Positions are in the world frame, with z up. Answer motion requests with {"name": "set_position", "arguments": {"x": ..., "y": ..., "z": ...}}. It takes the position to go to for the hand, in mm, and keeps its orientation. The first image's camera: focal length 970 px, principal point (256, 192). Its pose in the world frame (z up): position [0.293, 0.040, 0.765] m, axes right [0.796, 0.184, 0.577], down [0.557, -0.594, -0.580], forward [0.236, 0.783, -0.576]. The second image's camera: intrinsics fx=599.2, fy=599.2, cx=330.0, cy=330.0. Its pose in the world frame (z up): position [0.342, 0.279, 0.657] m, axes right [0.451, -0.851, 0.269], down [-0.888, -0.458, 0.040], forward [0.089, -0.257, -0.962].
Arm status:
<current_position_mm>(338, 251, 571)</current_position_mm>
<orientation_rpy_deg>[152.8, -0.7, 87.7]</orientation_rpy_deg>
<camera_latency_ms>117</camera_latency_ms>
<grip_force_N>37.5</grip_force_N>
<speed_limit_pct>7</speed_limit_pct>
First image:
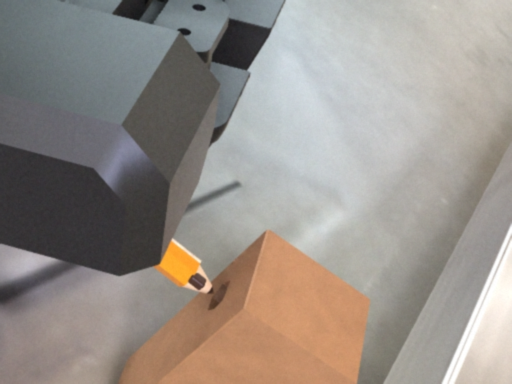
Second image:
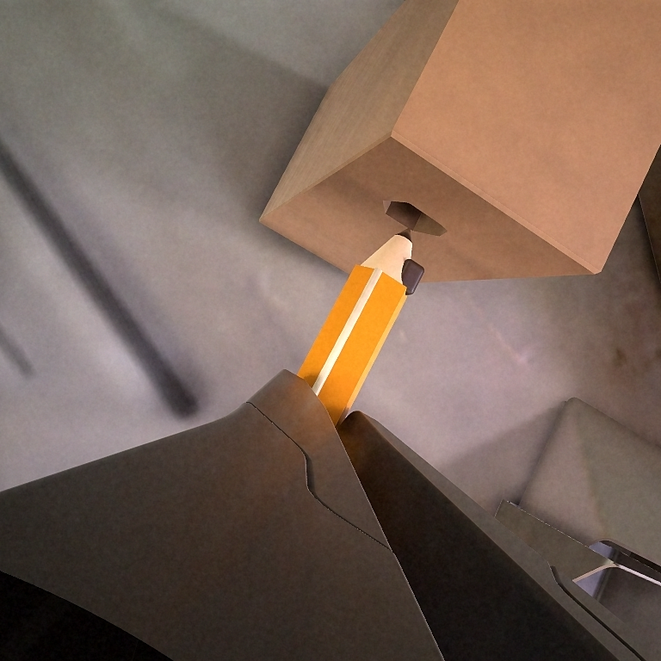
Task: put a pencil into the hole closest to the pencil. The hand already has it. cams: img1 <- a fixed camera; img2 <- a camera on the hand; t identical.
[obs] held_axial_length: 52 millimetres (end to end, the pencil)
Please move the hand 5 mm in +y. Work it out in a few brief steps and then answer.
Now at (338, 251, 571)
Move by (0, 5, 0)
x: 338 + 0 = 338
y: 251 + 5 = 256
z: 571 + 0 = 571
Answer: {"name": "set_position", "arguments": {"x": 338, "y": 256, "z": 571}}

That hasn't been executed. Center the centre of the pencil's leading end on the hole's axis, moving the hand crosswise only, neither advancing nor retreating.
{"name": "set_position", "arguments": {"x": 338, "y": 251, "z": 571}}
